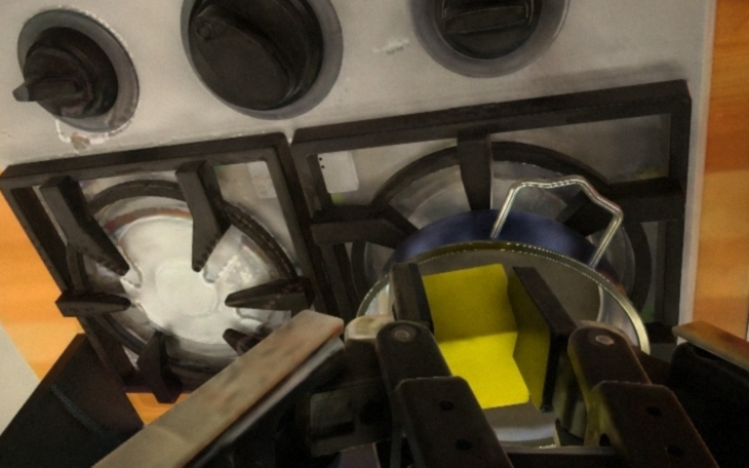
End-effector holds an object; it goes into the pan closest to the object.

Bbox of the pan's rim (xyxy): [363, 251, 638, 445]
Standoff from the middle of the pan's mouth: 9.1 mm
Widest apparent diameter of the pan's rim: 278 px
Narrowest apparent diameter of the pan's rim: 192 px
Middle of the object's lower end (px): x=458, y=306
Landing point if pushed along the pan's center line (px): x=460, y=287

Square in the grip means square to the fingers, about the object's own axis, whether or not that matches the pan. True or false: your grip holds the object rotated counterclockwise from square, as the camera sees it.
True

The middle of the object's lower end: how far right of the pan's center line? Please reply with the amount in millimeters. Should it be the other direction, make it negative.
-12.5

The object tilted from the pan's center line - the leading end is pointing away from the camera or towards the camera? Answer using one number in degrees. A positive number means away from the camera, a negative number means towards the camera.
-0.7
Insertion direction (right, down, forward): [0.20, -0.55, 0.81]
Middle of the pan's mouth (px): x=493, y=359

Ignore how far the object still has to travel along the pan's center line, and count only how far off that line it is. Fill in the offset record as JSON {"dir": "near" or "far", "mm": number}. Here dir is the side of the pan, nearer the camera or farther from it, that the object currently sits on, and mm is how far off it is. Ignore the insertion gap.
{"dir": "near", "mm": 31.1}

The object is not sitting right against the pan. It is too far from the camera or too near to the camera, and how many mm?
Too near to the camera, by 31.1 mm.

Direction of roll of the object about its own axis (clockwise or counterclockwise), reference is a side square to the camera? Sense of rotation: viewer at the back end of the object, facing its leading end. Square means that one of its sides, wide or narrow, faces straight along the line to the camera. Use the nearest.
Clockwise
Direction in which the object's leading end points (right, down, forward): [-0.01, -0.57, 0.82]
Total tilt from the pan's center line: 12.4 degrees
